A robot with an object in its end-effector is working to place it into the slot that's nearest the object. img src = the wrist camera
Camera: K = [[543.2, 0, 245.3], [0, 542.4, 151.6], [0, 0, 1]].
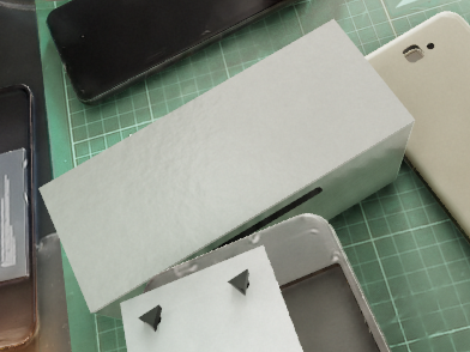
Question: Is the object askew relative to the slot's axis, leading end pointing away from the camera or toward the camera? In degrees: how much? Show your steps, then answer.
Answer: Leading end at [229, 243]
10 mm back along its center line: [238, 270]
If it were straight, that would be at [243, 268]
The difference has a component of 0.7 px toward the camera
At about 0.68 px/mm, that's 0.7 / 0.68 = 1.0 mm
Its back end leans asin(1.0 / 10) = 6° that way, so its leading end points away from the camera
So: Away, 6°

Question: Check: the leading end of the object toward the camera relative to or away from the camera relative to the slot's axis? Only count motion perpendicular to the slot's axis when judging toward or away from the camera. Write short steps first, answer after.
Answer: Leading end at [229, 243], slot at [248, 232]
Gap along the axis ≈ 10.6 mm
Pushed straight in, it lands at [214, 217]
Its miss has a component of 29.4 px toward the camera
Scale that way ≈ 0.78 px/mm
Offset = 29.4 / 0.78 = 37.7 mm
So: Toward

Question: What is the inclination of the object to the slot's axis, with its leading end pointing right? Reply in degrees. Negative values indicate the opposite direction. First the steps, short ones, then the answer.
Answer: Leading end at [229, 243]
10 mm back along its center line: [238, 270]
If it were straight, that would be at [243, 268]
The difference has a component of 4.6 px left
At about 3.03 px/mm, that's 4.6 / 3.03 = 1.5 mm
Its back end leans asin(1.5 / 10) = 9° that way, so its leading end points right
So: 9

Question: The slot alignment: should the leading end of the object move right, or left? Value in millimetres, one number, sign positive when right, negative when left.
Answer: 8.4

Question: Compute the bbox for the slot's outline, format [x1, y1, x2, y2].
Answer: [173, 187, 322, 277]

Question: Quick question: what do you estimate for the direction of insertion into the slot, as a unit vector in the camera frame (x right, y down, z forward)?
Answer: [-0.49, -0.78, 0.39]
